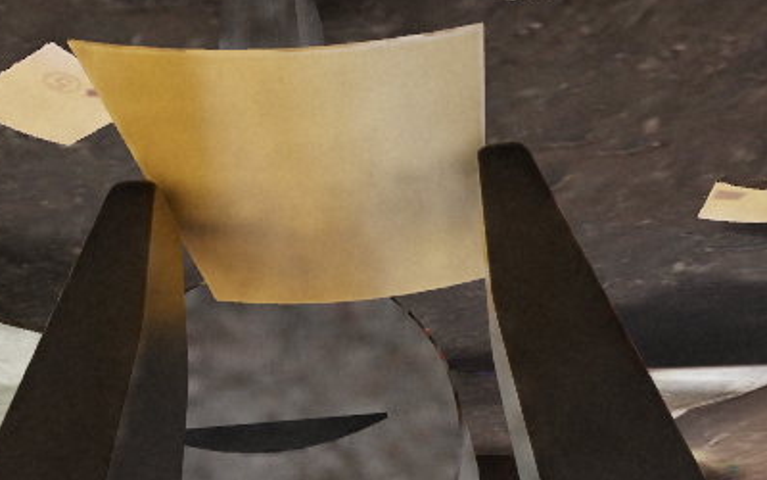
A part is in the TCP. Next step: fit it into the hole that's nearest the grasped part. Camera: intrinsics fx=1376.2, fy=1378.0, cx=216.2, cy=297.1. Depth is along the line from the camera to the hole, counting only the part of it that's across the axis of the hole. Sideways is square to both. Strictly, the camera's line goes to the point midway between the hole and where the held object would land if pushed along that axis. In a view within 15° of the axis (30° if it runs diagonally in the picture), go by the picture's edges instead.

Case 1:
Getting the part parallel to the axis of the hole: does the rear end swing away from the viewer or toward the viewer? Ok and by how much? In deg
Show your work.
If it were straight, the part would be seen about 22° from end-on
It's seen about 24° from end-on
Its rear end leans 24 - 22 = 2° away from the viewer, so its leading end points toward the viewer
So: toward, 2°
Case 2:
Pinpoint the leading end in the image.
(351, 295)
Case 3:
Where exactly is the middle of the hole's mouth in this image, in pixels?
(271, 437)
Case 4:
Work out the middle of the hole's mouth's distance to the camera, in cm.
18.2 cm
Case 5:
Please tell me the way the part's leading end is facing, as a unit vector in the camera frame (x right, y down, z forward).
[0.24, 0.37, 0.90]
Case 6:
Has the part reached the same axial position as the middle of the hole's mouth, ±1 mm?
no
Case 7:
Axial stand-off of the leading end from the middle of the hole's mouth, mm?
42.1 mm
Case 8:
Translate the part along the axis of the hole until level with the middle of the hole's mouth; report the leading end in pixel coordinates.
(399, 408)
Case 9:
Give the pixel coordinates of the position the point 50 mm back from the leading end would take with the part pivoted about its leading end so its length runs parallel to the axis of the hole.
(242, 43)
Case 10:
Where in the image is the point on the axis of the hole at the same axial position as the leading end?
(189, 334)
